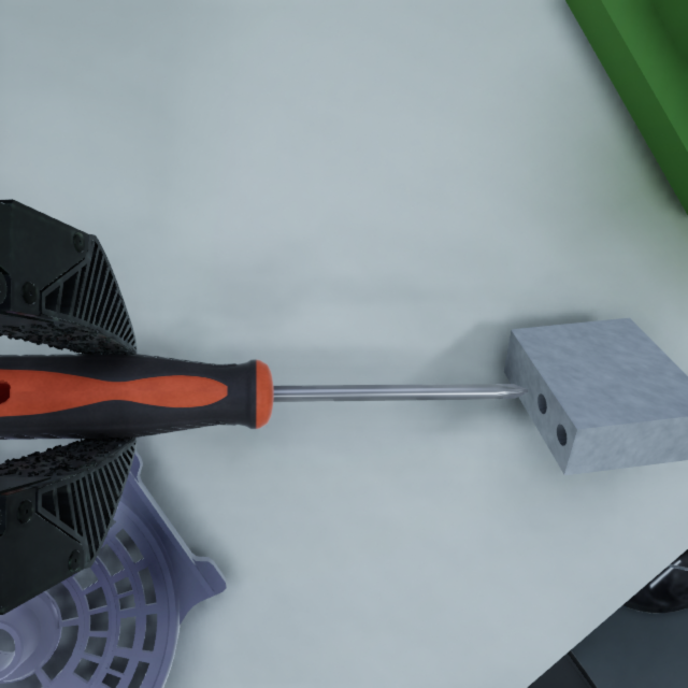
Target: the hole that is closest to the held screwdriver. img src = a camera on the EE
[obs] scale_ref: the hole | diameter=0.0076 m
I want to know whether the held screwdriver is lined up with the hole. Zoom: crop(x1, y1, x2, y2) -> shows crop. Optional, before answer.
crop(450, 340, 570, 460)
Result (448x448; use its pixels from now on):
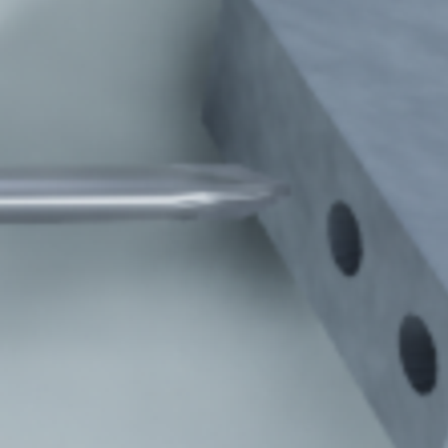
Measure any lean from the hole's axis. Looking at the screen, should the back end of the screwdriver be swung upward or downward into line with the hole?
downward
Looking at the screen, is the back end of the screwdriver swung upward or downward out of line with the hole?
upward
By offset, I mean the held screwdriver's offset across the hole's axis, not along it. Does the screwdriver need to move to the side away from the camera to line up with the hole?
Yes
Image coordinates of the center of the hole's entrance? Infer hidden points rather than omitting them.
(344, 238)
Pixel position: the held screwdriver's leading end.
(287, 191)
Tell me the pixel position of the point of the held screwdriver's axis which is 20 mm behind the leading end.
(91, 193)
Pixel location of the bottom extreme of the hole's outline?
(350, 277)
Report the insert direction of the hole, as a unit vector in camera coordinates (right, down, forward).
[0.99, -0.10, 0.10]
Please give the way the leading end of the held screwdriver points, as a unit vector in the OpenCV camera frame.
[0.99, 0.00, 0.16]
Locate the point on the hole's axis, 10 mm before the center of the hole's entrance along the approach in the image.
(246, 249)
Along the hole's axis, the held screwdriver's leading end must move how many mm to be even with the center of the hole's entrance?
5.9 mm
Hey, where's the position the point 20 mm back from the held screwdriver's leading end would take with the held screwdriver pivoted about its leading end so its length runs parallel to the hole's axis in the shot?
(88, 213)
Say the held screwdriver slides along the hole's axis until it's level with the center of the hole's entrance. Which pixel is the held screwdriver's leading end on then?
(346, 185)
